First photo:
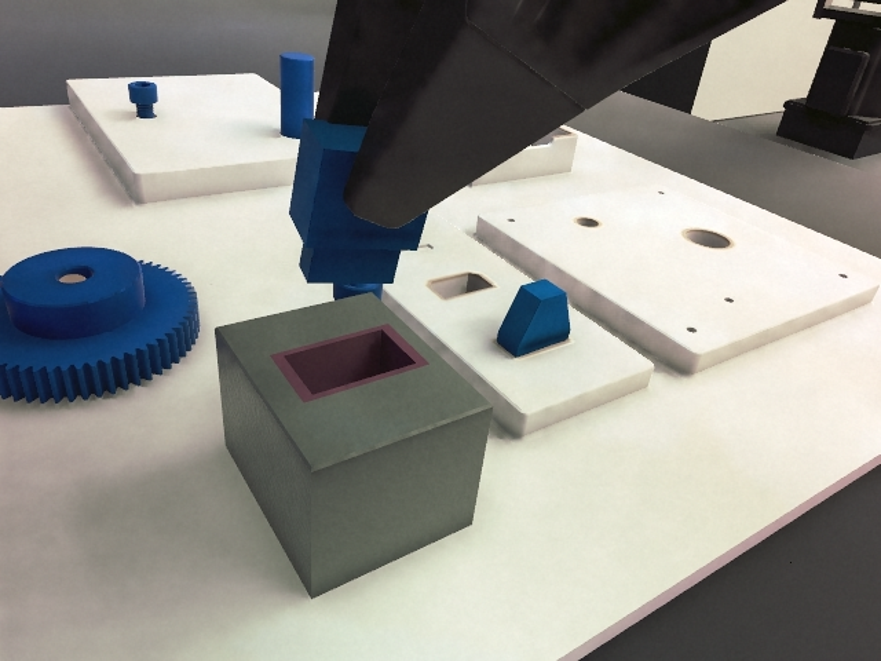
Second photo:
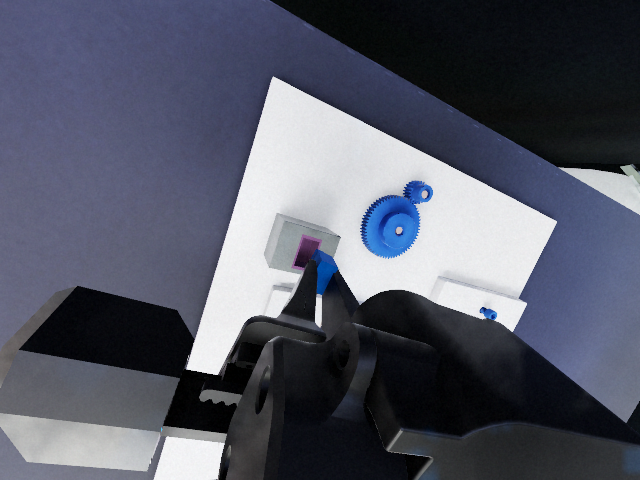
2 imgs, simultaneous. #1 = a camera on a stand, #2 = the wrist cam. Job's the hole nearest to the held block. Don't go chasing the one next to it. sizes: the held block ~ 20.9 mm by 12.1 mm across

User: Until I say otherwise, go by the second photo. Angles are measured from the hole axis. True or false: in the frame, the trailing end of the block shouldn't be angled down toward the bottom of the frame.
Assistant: True
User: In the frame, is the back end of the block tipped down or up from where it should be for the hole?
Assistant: down
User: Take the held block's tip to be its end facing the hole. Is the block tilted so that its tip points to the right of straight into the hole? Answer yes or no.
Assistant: yes
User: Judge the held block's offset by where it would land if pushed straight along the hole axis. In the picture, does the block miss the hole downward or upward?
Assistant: It misses upward in the picture.
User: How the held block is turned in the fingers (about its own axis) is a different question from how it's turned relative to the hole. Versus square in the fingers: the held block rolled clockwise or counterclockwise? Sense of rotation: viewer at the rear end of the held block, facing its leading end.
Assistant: clockwise
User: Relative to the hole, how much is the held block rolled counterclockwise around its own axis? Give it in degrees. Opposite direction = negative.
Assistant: -8
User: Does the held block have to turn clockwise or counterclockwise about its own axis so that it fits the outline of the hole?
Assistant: counterclockwise
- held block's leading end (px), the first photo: (344, 271)
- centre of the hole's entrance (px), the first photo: (350, 359)
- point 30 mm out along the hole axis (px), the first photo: (354, 222)
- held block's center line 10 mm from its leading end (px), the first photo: (355, 224)
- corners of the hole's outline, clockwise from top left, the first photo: (282, 355), (382, 329), (416, 363), (312, 394)
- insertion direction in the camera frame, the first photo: [-0.10, 0.84, 0.53]
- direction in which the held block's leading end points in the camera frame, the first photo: [-0.27, 0.80, 0.54]
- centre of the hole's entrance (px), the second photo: (307, 253)
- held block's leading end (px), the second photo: (315, 260)
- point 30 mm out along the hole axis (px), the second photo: (319, 267)
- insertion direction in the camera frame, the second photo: [-0.32, -0.27, 0.91]
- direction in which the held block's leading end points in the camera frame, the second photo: [-0.16, -0.35, 0.92]
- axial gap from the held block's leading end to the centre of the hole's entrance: 0.0206 m
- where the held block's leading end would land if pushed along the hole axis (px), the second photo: (307, 251)
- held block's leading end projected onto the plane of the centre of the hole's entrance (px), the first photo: (342, 362)
